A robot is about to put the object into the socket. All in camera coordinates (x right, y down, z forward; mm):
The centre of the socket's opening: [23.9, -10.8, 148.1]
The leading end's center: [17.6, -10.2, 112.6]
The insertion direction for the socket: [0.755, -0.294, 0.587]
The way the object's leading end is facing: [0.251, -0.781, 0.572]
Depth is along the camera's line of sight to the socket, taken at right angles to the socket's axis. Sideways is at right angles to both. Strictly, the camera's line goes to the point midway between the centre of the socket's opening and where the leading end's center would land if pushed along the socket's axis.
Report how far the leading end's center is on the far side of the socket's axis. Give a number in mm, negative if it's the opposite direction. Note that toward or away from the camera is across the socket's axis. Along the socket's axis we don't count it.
-25

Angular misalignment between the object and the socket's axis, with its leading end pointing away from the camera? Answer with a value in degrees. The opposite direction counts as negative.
13

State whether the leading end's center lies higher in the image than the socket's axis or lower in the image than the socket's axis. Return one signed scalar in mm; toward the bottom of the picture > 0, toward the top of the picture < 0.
-2

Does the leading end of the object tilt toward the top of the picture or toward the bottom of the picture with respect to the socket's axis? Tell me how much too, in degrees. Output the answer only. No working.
39° up
